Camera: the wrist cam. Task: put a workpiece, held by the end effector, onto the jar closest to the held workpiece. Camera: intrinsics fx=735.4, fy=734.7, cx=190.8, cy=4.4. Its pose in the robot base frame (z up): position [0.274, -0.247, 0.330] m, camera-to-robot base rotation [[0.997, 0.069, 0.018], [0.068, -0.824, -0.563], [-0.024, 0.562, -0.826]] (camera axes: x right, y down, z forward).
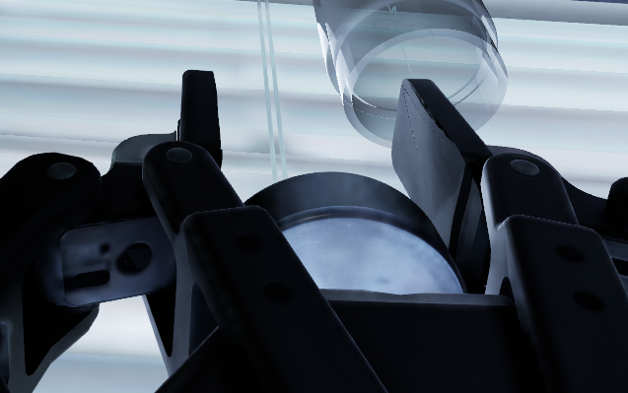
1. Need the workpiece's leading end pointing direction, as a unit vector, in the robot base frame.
[0.00, -0.34, -0.94]
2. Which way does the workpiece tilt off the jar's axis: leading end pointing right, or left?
Left
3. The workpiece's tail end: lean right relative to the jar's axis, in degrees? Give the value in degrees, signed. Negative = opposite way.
+7
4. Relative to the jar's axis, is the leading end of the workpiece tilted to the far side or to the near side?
Far side
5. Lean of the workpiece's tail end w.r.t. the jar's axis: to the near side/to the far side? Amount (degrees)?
19 deg to the near side
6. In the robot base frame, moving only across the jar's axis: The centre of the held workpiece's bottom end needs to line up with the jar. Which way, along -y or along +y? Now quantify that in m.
0.0040 m +y
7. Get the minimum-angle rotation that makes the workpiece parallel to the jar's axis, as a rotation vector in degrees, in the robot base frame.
[20, 0, 0]
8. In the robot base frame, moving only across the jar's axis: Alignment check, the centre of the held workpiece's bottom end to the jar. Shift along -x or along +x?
+x
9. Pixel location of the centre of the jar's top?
(424, 93)
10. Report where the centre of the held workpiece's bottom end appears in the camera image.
(324, 280)
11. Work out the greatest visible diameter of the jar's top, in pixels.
167
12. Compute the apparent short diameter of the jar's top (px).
119
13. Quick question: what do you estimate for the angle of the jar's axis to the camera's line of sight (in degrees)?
43
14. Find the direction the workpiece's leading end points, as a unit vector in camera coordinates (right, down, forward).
[0.00, -0.25, 0.97]
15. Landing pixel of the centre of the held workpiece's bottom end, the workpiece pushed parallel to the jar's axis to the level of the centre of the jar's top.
(298, 97)
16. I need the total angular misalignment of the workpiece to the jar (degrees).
20
